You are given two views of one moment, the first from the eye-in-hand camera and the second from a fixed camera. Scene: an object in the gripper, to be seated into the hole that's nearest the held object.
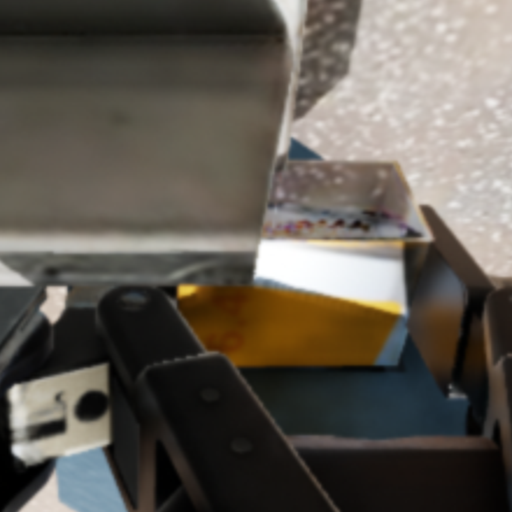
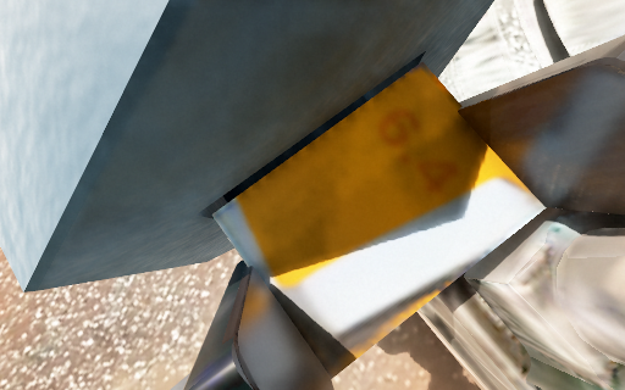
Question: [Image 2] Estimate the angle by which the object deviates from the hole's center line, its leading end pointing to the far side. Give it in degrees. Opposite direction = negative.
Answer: -2
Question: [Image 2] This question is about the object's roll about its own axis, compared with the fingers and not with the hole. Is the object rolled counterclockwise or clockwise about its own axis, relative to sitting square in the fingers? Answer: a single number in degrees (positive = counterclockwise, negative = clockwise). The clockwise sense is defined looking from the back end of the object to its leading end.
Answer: 2
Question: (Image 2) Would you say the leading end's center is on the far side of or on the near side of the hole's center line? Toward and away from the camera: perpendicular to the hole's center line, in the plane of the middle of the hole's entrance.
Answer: Near side
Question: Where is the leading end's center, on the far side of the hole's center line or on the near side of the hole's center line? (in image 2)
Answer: Near side
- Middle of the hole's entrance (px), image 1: [270, 313]
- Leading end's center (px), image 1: [272, 319]
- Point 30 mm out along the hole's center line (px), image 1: [286, 214]
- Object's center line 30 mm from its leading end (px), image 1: [289, 215]
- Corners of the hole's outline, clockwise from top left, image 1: [150, 261], [376, 266], [406, 372], [148, 367]
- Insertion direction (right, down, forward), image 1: [-0.03, 0.80, 0.60]
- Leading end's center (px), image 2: [320, 154]
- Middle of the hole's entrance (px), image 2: [317, 155]
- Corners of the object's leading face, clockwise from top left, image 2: [211, 215], [423, 60], [387, 117], [249, 219]
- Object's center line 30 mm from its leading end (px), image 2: [401, 259]
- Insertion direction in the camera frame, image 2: [-0.60, -0.78, 0.16]
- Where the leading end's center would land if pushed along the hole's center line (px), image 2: [317, 151]
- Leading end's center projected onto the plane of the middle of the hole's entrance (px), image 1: [271, 322]
